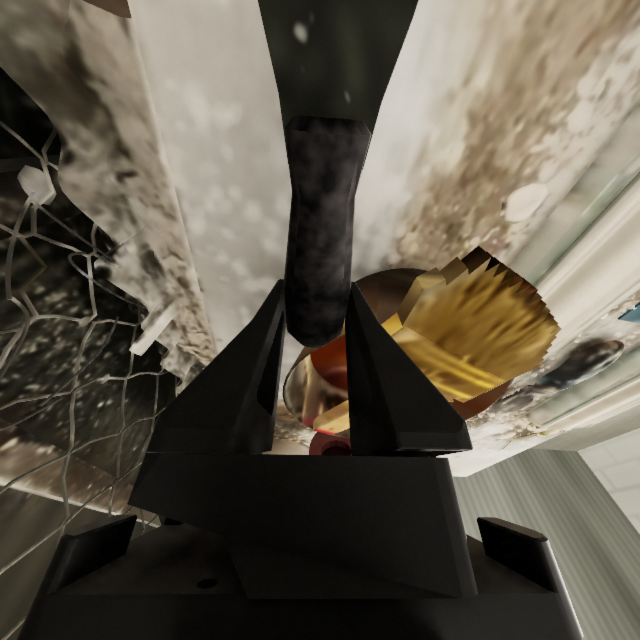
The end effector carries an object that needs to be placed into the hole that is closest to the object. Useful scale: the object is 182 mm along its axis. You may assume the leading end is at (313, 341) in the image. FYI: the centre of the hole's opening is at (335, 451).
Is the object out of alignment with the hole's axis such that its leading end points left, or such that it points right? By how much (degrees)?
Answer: left, 7°
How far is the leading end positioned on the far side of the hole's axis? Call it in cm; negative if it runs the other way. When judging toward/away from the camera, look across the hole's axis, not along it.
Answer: 0.26
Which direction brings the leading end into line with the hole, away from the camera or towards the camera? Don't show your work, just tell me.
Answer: towards
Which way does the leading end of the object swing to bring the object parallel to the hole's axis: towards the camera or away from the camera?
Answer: towards
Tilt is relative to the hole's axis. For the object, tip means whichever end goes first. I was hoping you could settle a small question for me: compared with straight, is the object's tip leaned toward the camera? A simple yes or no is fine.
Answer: No
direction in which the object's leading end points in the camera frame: [-0.07, 0.69, 0.72]
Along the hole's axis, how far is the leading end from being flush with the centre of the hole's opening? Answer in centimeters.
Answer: Can't tell exactly from this far: roughly 17.70 to 20.80 cm. A closer look would settle it.
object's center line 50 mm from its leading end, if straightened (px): (305, 267)
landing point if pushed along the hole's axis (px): (325, 449)
